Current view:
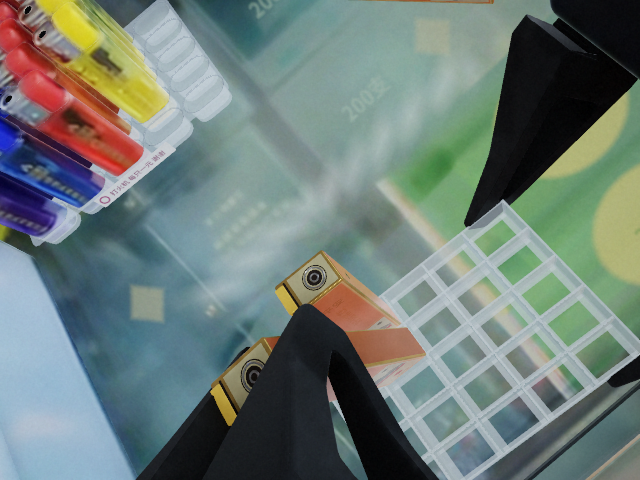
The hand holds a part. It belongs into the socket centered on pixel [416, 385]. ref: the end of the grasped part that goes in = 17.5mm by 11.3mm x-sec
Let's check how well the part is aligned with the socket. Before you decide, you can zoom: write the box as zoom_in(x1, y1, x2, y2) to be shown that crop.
zoom_in(300, 290, 490, 480)
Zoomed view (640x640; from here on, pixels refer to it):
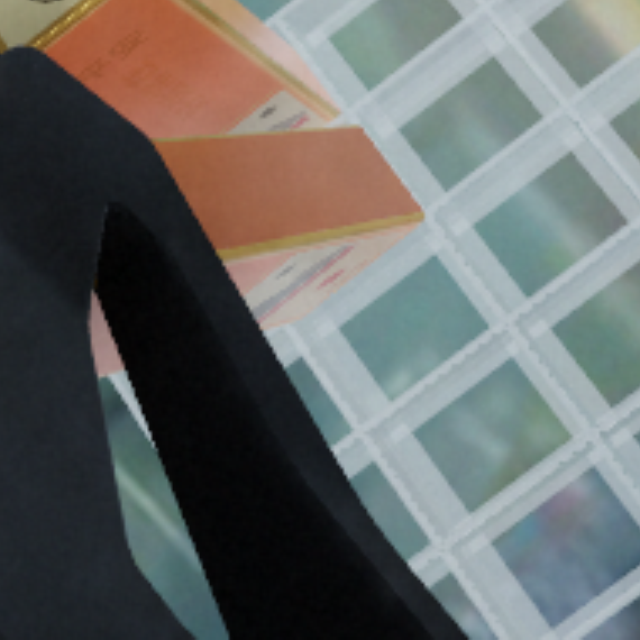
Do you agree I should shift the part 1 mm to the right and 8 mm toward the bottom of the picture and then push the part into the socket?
No. Swing the part's back end 10 degrees to the right and 10 degrees toward the top of the picture, pivoting on its leading end. Then make that move, and slide it straight in.
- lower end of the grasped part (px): (328, 222)
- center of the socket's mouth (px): (392, 321)
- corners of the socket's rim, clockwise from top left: (289, 322), (423, 219), (499, 320), (360, 425)
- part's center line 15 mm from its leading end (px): (265, 234)
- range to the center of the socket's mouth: 21.6 cm
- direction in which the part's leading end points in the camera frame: [0.50, 0.11, 0.86]
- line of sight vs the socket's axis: 11 degrees
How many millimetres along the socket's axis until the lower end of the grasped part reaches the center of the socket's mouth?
Can't tell exactly when looking along the axis: probably 19 to 42 mm. A look from the side would help.
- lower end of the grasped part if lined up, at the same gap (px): (343, 302)
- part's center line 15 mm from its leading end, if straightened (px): (292, 202)
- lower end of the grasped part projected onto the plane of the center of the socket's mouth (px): (378, 249)
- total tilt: 15 degrees
